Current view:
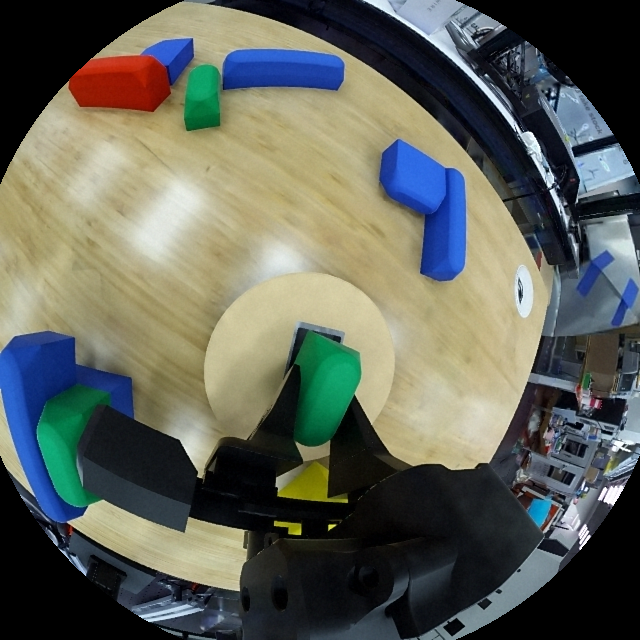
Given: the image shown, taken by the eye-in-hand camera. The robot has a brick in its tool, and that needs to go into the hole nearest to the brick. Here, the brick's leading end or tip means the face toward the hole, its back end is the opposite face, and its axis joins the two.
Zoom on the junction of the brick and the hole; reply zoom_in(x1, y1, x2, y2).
zoom_in(210, 280, 380, 450)
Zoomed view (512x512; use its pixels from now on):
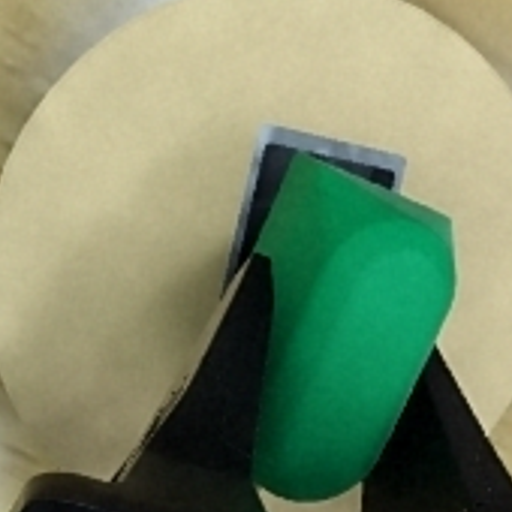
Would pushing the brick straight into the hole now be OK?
No. Twist the brick 9.9° counterclockwise, as seen from its back end. Move the brick 2.2 mm right and 1.0 mm up in the image. Then push it straight in.
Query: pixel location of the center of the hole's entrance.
[301, 291]
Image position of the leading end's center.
[302, 306]
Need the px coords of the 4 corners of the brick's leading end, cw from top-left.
[296, 150], [418, 202], [308, 442], [185, 407]
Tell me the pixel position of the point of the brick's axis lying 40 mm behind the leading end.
[361, 380]
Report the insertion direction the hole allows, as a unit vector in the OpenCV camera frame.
[-0.32, -0.06, 0.95]
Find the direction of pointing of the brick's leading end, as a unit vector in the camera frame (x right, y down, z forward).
[-0.29, -0.09, 0.95]
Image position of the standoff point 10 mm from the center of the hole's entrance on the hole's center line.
[313, 303]
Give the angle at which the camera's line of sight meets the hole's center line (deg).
23.3°
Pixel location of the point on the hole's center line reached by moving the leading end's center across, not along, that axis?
[311, 301]
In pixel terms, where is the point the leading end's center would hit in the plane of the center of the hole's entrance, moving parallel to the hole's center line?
[292, 296]
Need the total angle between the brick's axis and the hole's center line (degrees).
2.4°
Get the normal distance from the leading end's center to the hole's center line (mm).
2.4 mm
